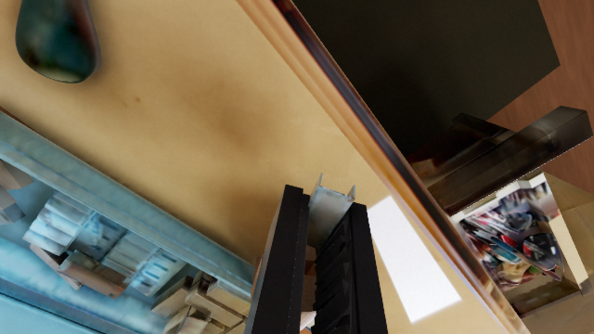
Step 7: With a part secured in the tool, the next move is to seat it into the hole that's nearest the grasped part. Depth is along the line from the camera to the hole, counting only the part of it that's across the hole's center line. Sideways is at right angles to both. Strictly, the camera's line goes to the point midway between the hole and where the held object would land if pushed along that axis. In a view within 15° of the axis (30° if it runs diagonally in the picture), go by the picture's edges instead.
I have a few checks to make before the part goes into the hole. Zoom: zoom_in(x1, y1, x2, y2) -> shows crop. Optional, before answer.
zoom_in(240, 160, 370, 290)
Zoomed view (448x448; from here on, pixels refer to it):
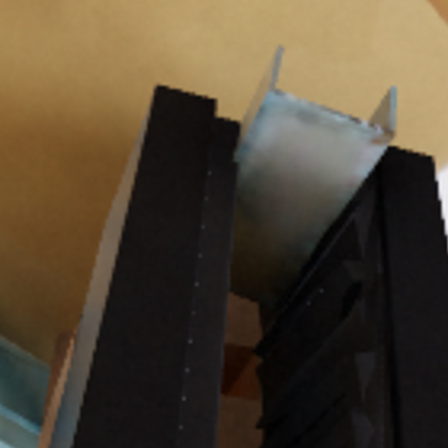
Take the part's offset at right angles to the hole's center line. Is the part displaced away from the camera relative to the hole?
Yes
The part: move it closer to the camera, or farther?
Closer
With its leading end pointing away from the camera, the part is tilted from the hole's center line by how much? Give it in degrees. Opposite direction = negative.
0
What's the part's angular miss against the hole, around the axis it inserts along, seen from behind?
10 degrees clockwise
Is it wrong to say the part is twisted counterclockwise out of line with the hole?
Yes
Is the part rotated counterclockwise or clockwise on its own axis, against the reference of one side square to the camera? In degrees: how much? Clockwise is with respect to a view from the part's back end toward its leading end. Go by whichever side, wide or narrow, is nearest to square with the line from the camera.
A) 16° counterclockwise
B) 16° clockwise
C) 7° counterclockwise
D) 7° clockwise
A
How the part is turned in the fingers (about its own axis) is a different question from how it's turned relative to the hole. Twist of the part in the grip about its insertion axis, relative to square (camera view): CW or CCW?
CW
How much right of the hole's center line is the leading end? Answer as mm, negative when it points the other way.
-4
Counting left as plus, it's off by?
4 mm
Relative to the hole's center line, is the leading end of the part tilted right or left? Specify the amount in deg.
1° left
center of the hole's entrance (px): (212, 366)
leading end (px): (229, 268)
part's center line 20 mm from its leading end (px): (286, 171)
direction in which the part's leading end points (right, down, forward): [-0.26, 0.70, 0.66]
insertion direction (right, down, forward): [-0.25, 0.71, 0.66]
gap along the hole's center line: 19 mm
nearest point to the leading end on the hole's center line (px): (255, 297)
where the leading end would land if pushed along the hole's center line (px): (190, 338)
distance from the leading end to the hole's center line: 5 mm
